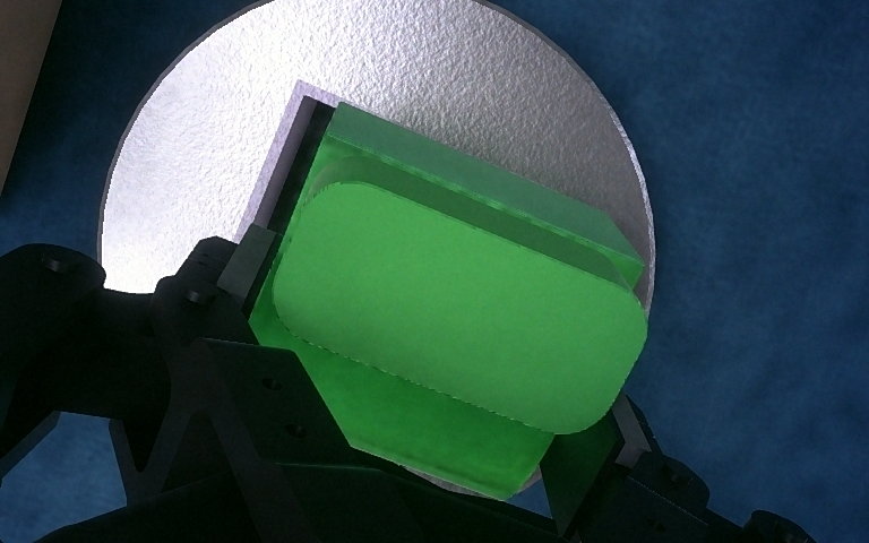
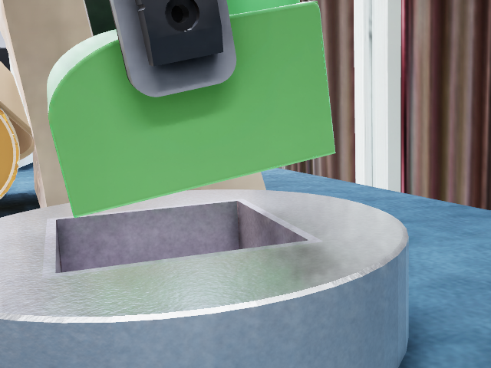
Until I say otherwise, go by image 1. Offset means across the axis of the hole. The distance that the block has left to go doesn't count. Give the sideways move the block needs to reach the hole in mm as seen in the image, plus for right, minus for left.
-11.8 mm

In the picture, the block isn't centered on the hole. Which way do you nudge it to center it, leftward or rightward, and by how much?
Leftward, 11.8 mm

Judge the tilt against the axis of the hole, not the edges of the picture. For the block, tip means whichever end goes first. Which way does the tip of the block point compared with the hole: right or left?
Left

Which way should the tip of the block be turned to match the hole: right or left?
Right

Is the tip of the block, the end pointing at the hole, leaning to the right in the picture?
No

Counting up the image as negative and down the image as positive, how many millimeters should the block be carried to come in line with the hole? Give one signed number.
-0.9 mm

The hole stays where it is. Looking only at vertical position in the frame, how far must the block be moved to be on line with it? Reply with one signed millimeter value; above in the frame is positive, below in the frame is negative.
+0.9 mm

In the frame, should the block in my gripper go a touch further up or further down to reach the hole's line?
up

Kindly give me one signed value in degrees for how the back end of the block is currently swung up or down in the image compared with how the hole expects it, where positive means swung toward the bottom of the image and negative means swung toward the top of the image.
+10°
